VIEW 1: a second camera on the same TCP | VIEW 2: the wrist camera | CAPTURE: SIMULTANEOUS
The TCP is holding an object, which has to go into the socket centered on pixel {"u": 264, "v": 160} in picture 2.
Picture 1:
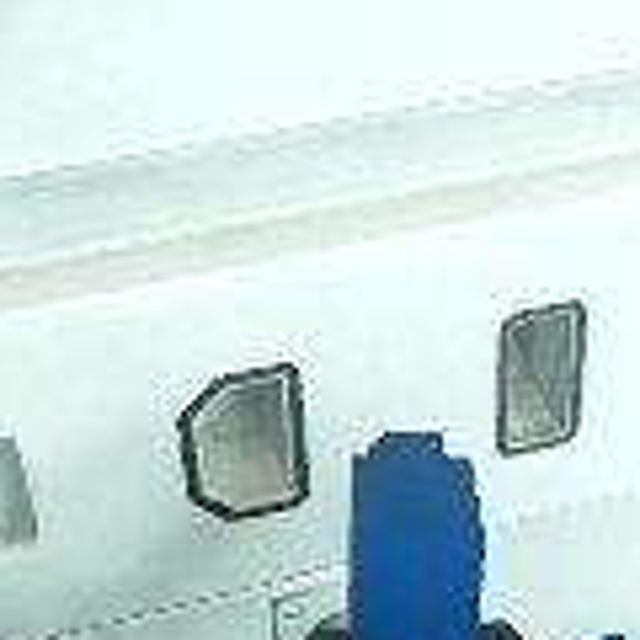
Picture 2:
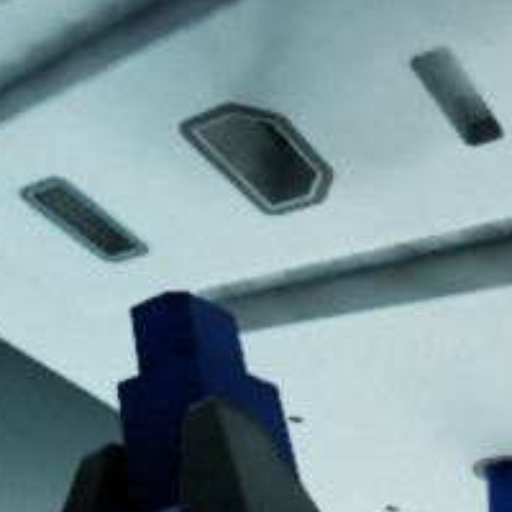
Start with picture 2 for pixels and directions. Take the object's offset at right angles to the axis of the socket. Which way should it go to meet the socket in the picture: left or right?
Right
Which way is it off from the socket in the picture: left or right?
Left
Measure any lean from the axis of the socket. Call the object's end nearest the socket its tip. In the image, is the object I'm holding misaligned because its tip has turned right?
No
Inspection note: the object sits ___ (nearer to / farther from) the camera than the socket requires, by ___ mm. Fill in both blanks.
Farther from, 13.0 mm
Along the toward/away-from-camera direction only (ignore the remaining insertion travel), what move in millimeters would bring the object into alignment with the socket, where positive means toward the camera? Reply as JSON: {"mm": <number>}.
{"mm": 13.0}
